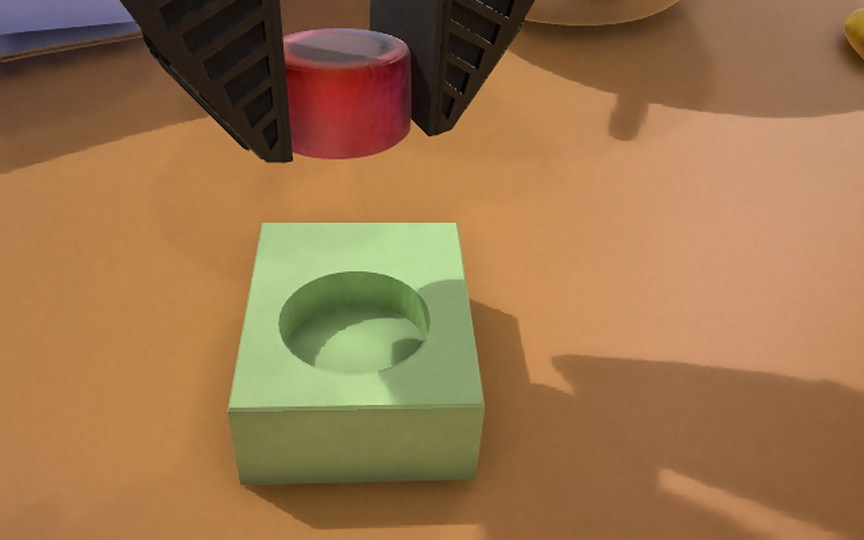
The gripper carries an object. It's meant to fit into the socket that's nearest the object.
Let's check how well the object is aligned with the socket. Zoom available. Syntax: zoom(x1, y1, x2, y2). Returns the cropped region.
zoom(80, 0, 570, 490)
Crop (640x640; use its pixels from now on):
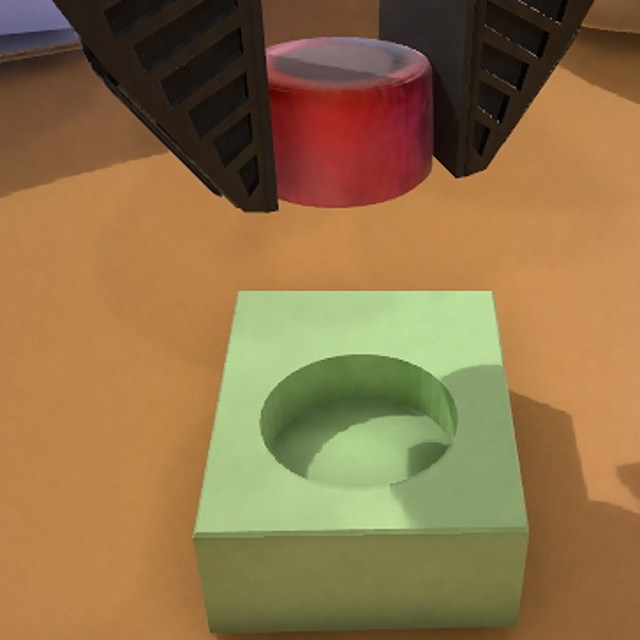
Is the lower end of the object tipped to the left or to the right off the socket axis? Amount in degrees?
right, 1 degree
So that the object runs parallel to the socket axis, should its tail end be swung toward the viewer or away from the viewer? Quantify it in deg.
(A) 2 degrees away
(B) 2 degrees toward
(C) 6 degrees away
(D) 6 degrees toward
D
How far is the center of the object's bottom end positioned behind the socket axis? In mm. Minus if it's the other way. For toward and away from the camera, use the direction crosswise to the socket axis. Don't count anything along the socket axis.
+13.8
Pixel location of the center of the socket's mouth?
(359, 416)
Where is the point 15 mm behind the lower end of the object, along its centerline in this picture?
(334, 61)
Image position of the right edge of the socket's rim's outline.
(457, 412)
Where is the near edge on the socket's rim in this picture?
(362, 488)
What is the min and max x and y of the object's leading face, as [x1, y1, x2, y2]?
[247, 140, 432, 212]
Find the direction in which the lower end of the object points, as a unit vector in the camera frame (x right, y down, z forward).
[-0.01, 0.84, 0.54]
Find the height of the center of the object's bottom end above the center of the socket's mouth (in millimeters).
31.4 mm
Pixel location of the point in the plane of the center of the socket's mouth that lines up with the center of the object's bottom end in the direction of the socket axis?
(347, 355)
